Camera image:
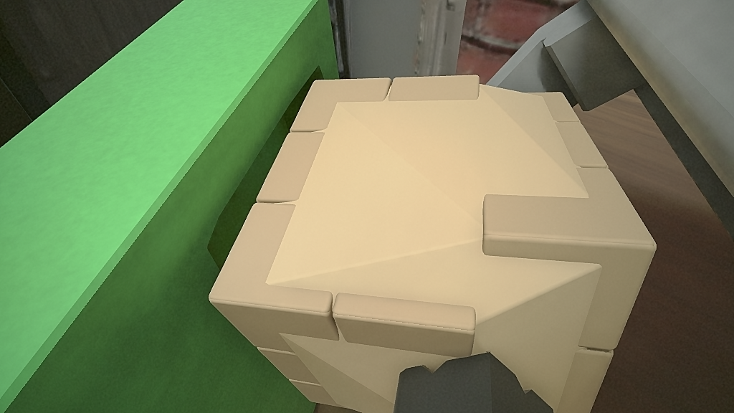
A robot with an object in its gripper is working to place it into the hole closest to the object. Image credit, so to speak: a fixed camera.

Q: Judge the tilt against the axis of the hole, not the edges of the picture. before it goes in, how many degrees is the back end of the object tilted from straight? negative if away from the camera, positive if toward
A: +2°

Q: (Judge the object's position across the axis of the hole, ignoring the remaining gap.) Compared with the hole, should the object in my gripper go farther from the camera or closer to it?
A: It should go farther from the camera.

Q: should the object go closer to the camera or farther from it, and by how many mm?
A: farther from the camera, 10.3 mm

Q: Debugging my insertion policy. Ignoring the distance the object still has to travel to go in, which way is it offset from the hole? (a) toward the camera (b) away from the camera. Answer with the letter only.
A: a

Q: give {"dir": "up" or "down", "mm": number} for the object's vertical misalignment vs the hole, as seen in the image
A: {"dir": "down", "mm": 6.6}

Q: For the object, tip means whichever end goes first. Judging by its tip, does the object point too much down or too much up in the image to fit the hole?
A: down

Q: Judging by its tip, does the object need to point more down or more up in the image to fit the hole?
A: up

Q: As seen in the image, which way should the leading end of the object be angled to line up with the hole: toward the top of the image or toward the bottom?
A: top
